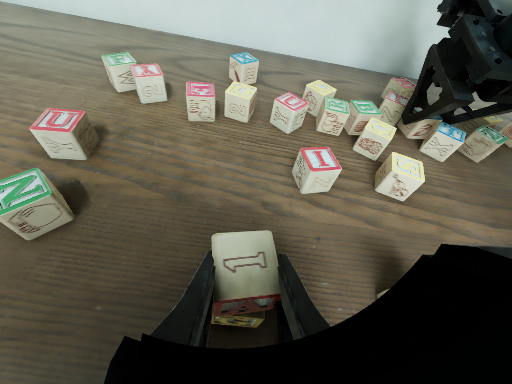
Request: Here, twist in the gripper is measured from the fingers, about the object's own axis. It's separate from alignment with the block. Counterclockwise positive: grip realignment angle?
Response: -8.9°
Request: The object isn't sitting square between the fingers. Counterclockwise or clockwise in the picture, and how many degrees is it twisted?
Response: Counterclockwise, 8.9°
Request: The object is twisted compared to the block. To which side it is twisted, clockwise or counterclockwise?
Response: Counterclockwise
